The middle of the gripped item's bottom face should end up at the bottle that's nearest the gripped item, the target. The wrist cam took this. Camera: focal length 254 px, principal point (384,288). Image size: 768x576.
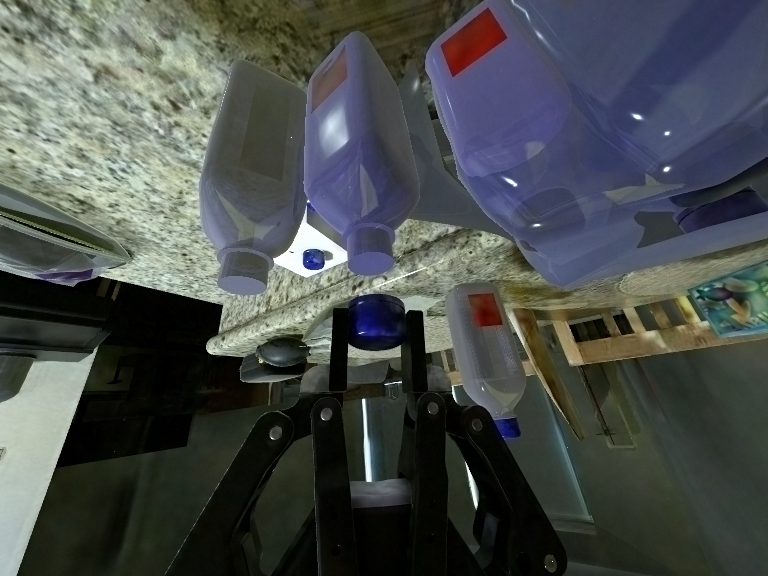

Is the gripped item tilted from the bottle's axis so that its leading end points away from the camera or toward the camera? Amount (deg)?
away, 7°
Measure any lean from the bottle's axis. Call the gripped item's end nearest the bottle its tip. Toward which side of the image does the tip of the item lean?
Right
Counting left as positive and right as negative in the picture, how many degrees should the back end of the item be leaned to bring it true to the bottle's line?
-4°
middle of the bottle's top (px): (371,264)
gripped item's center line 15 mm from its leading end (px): (376,335)
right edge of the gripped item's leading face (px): (404,307)
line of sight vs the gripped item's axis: 63°
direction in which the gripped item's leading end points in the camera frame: [-0.03, -0.85, 0.52]
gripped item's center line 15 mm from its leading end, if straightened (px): (378,336)
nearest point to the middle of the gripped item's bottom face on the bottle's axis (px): (375,306)
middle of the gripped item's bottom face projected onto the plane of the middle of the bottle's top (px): (371,266)
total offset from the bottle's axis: 2.4 mm
